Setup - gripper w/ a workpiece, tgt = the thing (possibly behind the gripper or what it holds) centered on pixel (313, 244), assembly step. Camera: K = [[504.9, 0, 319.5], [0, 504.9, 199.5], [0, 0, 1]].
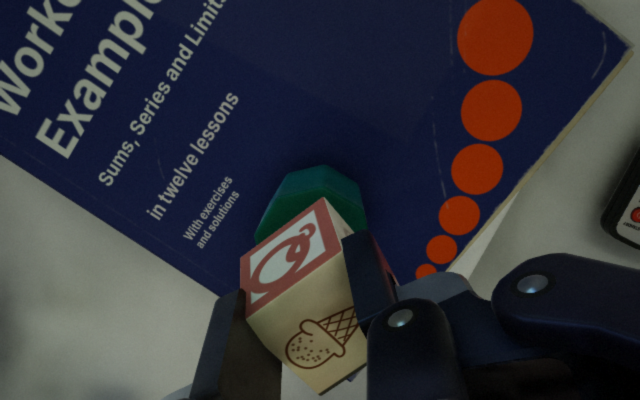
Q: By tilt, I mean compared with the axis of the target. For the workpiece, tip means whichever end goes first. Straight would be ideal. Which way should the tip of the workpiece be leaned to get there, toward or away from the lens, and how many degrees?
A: Away from the lens, 9.9°
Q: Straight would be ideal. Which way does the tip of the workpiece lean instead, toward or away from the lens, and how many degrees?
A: Toward the lens, 9.9°
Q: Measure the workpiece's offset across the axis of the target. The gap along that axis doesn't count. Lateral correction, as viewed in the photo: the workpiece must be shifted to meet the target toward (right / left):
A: Left
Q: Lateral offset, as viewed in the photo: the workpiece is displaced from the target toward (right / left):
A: Right
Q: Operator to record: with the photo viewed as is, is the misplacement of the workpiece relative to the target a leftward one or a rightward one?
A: Rightward
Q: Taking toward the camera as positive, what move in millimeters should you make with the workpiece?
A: -4 mm
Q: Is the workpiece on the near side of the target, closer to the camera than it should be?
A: Yes
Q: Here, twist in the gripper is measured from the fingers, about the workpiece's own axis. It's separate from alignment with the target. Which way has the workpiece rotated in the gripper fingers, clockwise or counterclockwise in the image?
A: Counterclockwise
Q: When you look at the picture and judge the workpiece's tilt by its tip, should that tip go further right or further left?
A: The tip should go further right.
